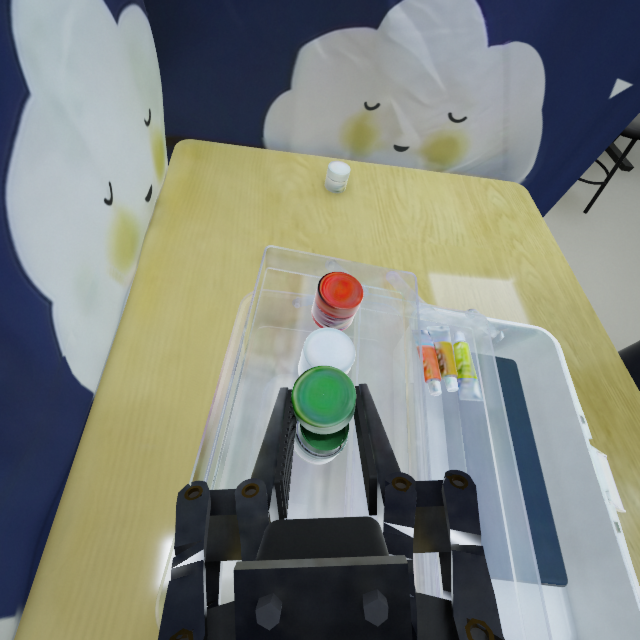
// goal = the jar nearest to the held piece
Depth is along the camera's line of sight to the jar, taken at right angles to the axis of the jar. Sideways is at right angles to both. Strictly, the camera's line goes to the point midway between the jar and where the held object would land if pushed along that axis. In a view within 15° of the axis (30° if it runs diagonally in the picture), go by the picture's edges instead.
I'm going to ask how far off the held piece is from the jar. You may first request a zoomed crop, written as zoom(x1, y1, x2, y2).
zoom(240, 350, 370, 480)
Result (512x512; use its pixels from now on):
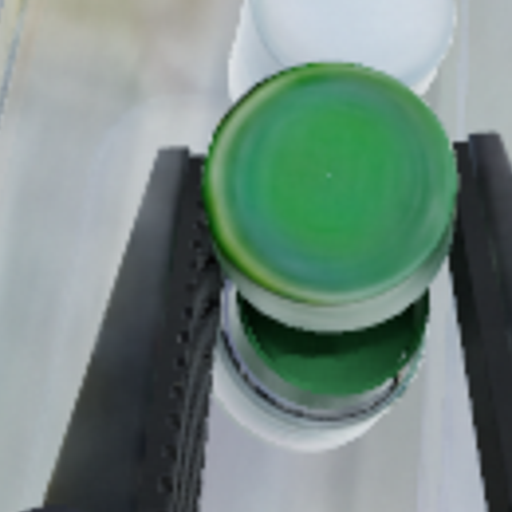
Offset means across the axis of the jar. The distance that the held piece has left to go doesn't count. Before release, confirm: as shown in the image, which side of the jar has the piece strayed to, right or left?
Left
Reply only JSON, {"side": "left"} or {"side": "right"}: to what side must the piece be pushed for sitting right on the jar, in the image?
{"side": "right"}
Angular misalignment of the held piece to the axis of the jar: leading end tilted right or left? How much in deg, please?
11 degrees right
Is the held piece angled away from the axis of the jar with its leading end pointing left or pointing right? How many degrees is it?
11 degrees right
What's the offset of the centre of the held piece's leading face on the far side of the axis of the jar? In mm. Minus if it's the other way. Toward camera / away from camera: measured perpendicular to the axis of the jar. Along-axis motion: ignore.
+5
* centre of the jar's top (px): [333, 292]
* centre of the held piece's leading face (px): [331, 207]
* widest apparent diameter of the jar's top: 202 px
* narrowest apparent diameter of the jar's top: 189 px
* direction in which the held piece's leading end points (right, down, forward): [0.05, 0.55, 0.83]
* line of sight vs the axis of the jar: 19 degrees
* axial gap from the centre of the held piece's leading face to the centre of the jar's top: 14 mm
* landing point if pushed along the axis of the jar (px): [315, 238]
